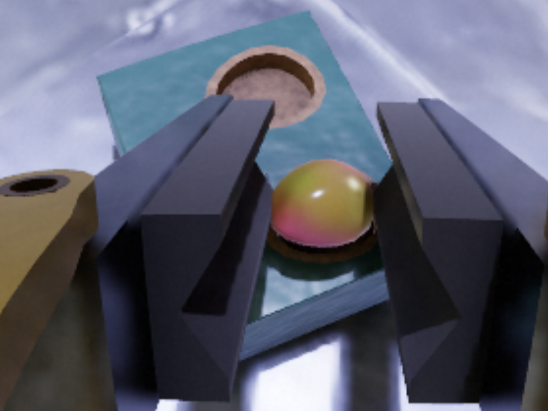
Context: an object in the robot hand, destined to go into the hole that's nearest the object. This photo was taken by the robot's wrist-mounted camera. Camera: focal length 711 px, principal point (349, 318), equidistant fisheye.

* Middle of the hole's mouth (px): (326, 214)
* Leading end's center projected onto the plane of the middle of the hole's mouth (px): (312, 234)
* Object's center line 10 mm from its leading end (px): (333, 186)
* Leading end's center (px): (318, 211)
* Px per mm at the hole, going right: 4.9
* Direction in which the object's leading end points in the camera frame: [-0.30, 0.32, 0.90]
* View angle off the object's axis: 31°
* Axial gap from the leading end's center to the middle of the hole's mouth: 11.0 mm
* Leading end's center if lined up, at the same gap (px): (333, 191)

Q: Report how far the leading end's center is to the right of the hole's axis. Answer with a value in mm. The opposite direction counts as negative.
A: -1.6

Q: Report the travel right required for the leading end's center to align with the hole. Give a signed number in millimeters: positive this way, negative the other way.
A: 1.6

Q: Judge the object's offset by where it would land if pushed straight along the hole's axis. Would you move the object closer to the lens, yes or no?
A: No
